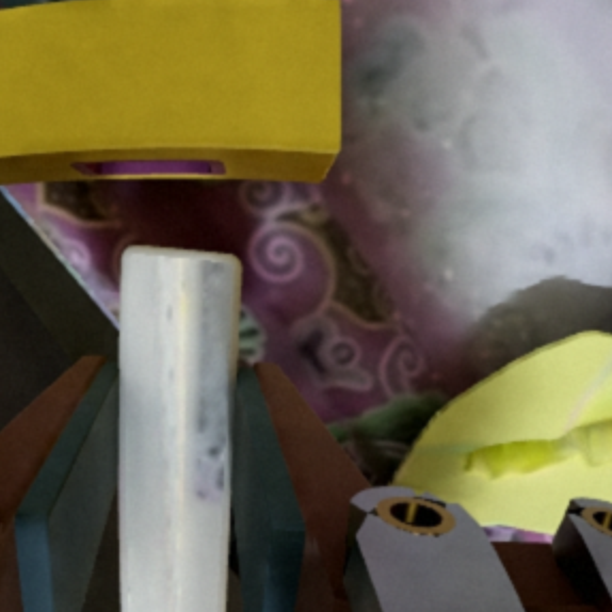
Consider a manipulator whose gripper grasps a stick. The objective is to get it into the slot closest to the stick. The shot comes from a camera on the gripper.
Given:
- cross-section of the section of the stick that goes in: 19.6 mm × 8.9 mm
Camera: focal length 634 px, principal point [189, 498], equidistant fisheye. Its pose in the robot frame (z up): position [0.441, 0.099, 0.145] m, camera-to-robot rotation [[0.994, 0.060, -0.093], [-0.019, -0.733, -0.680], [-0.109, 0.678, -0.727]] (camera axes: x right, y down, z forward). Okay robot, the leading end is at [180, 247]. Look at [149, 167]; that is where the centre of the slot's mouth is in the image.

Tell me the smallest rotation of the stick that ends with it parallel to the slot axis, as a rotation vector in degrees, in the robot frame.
[0, 0, 0]
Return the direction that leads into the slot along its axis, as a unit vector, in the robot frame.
[0.00, 0.91, -0.42]
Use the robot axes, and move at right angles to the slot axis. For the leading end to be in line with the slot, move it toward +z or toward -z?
-z
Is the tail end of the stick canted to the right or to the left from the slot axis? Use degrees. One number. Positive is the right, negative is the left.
-0.5
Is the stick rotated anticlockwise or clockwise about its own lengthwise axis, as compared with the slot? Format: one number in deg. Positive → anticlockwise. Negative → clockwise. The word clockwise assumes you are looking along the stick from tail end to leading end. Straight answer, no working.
-3.8
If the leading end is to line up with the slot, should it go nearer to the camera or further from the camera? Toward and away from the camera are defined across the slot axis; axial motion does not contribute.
Further
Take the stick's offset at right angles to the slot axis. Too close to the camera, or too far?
Too close.
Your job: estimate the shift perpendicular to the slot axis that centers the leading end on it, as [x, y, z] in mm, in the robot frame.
[-6.3, -1.6, -3.5]
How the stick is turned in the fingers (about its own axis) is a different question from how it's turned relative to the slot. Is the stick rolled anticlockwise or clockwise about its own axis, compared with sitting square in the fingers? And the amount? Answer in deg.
1.5° anticlockwise
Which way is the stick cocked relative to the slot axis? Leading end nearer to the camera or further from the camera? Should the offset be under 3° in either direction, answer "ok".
ok
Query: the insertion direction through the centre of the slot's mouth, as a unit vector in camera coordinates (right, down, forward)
[0.03, -0.95, -0.31]
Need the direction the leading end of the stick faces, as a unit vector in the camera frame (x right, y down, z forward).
[0.04, -0.95, -0.30]
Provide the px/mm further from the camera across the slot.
1.1
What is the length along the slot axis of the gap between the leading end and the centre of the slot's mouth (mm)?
15
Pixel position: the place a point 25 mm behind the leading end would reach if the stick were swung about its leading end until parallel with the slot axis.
[176, 394]
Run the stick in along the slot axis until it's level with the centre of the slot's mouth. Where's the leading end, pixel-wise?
[183, 162]
